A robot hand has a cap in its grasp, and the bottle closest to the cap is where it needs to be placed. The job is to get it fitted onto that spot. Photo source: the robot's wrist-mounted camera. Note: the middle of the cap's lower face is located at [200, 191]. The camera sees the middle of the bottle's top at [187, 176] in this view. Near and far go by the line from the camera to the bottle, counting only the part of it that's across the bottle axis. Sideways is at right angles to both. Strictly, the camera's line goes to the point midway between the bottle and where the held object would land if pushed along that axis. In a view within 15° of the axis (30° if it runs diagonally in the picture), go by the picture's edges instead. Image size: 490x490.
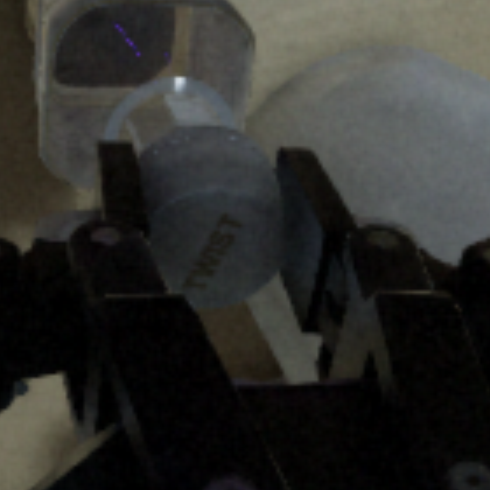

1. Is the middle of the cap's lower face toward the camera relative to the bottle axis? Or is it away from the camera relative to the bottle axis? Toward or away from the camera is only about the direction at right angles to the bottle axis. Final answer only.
Away

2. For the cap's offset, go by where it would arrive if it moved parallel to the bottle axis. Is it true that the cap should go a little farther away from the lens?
No

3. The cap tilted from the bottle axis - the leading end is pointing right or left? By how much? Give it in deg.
9° right

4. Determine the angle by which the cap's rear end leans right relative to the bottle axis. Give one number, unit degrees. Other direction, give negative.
-9

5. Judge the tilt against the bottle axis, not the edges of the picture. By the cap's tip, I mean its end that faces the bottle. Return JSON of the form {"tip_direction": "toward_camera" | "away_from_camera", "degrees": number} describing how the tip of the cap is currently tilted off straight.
{"tip_direction": "toward_camera", "degrees": 6}

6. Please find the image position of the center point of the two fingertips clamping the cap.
[200, 186]

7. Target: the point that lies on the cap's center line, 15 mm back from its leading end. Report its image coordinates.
[209, 234]

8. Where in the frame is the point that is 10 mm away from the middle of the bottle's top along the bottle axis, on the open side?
[197, 195]

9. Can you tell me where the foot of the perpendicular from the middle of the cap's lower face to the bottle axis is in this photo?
[193, 188]

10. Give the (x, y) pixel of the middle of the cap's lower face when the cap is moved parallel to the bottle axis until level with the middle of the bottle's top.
[194, 178]

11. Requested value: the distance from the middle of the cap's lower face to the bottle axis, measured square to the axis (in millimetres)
1.7

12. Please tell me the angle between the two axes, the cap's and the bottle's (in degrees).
11
